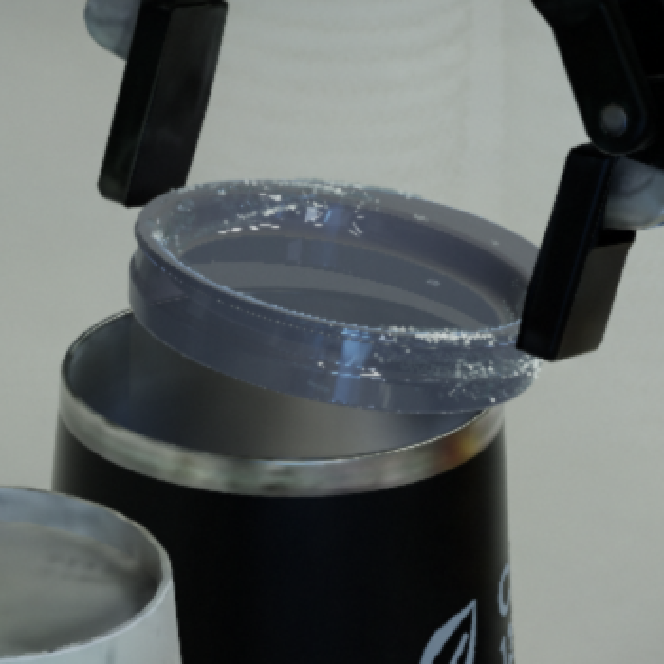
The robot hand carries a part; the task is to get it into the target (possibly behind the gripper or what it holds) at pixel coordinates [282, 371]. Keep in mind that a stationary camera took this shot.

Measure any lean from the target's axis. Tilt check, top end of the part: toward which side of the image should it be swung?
Left

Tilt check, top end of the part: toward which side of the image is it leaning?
Right

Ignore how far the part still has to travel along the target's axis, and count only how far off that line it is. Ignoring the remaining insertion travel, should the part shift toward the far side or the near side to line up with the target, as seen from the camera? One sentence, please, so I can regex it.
It should shift toward the far side.

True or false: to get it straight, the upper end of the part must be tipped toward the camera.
True

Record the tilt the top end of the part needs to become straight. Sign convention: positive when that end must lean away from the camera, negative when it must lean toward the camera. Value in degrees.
-3°

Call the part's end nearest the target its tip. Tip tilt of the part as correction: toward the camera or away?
As correction, the tip should be tilted 3° away from the camera.

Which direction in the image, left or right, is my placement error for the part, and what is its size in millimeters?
Right, 8.9 mm

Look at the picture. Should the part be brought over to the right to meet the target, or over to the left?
left

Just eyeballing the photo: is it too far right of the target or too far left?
It's too far right.
